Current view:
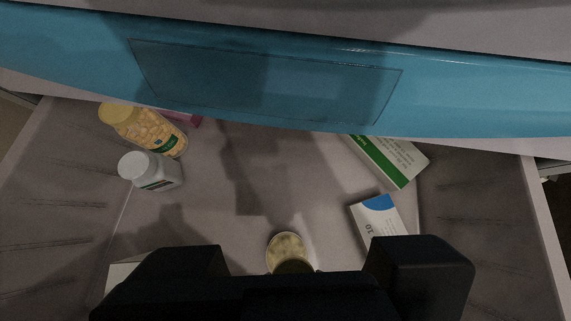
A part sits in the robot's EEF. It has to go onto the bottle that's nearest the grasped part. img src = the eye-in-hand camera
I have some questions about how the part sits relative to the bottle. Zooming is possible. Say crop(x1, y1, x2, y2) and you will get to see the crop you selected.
crop(230, 220, 330, 320)
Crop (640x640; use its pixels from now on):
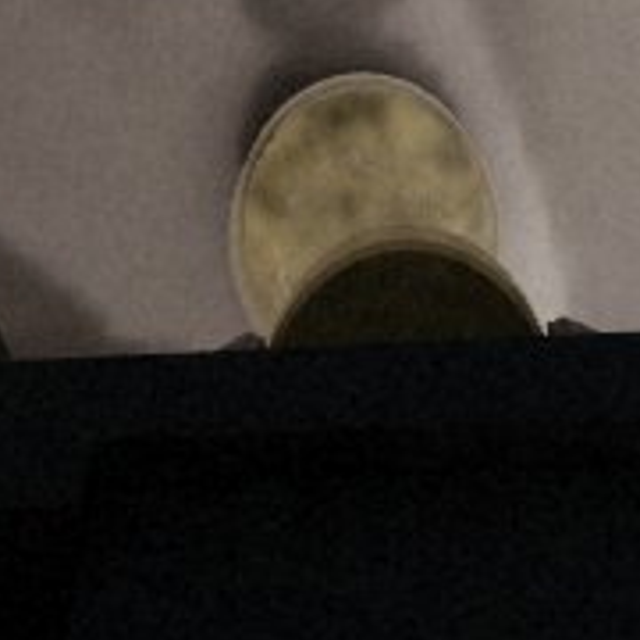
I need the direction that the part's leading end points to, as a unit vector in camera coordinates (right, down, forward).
[0.01, 0.30, 0.95]
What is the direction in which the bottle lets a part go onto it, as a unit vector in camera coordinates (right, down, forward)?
[-0.01, 0.29, 0.96]
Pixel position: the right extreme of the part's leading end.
(552, 386)
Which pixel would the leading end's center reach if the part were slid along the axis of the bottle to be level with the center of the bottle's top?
(396, 316)
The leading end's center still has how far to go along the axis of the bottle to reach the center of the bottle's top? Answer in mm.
Can't tell exactly from nearly end-on: probably 20 to 41 mm. A side view would help.
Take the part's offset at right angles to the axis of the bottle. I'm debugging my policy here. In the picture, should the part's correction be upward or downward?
Upward
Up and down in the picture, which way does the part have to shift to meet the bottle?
Up
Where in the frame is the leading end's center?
(407, 385)
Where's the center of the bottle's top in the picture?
(369, 268)
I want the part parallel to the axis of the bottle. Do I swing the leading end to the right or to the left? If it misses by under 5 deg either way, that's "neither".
neither
